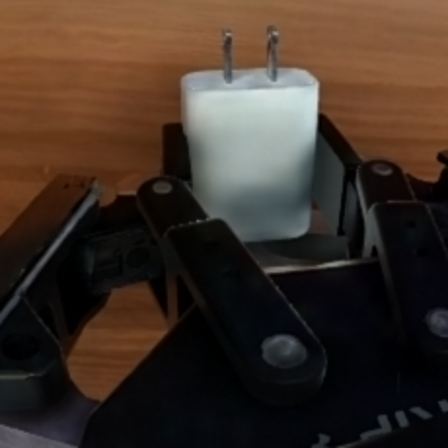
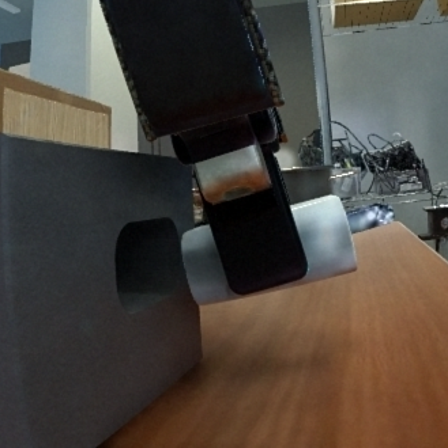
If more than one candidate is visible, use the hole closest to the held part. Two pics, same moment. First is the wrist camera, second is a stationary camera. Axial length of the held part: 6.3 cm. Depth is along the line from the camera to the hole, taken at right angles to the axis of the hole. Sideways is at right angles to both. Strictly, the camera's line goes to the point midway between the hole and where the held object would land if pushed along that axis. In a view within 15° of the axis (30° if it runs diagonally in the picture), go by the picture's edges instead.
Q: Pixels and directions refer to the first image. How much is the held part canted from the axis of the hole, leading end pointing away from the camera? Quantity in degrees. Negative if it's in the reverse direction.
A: +13

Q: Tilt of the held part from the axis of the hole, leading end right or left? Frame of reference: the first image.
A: Right

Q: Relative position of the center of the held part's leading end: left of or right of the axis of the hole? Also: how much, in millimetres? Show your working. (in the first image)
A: Leading end at (247, 223), hole at (320, 246)
Gap along the axis ≈ 4.4 mm
Pushed straight in, it lands at (245, 236)
Its miss has a component of 76.1 px left
Scale that way ≈ 3.1 px/mm
Offset = 76.1 / 3.1 = 24.5 mm
Answer: Left, 24.5 mm
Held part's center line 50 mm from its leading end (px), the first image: (249, 69)
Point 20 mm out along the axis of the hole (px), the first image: (332, 187)
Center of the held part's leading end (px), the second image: (198, 264)
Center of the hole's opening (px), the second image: (151, 262)
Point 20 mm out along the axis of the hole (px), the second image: (220, 263)
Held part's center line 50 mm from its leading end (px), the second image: (352, 227)
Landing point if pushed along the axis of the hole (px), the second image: (185, 264)

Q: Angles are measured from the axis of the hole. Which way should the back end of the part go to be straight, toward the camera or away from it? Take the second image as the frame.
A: Toward the camera, by 8°.
